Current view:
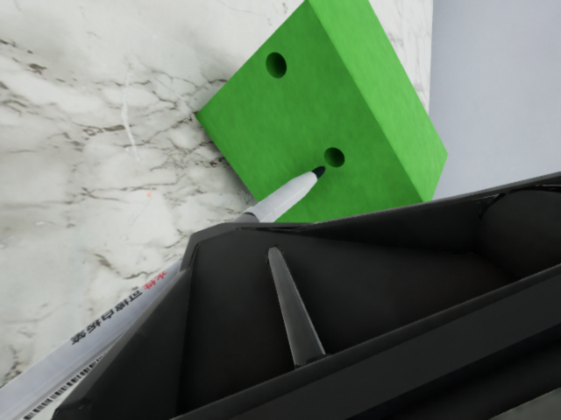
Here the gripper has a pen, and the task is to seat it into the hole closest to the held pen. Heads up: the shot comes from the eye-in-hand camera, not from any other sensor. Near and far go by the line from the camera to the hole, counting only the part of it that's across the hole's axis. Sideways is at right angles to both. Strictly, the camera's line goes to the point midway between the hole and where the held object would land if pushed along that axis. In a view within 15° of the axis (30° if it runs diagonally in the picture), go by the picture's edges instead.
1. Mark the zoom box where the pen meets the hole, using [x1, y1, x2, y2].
[260, 120, 360, 220]
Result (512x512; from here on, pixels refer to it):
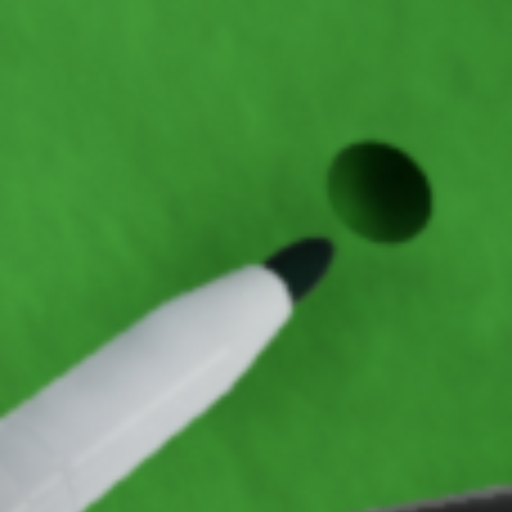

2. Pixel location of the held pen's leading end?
(330, 244)

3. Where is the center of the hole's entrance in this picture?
(378, 193)

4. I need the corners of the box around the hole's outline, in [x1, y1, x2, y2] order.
[326, 141, 432, 244]

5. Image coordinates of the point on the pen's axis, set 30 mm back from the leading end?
(89, 428)

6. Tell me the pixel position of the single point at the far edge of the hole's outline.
(348, 228)

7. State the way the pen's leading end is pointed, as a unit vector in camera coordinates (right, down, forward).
[0.68, -0.54, 0.50]

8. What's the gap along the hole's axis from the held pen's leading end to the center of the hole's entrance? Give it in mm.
4 mm

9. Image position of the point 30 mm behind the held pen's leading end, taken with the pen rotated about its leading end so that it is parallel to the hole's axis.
(156, 442)

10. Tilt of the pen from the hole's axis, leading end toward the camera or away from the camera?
toward

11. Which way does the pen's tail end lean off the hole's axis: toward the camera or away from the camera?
away

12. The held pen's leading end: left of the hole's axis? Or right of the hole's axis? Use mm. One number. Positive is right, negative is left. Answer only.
0

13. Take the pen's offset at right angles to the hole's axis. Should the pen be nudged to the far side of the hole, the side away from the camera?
No

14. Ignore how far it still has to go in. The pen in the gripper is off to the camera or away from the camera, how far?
Away from the camera, 4 mm.

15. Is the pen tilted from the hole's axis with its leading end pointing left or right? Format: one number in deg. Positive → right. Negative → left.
9

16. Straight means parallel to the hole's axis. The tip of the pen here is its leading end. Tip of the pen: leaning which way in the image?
Right
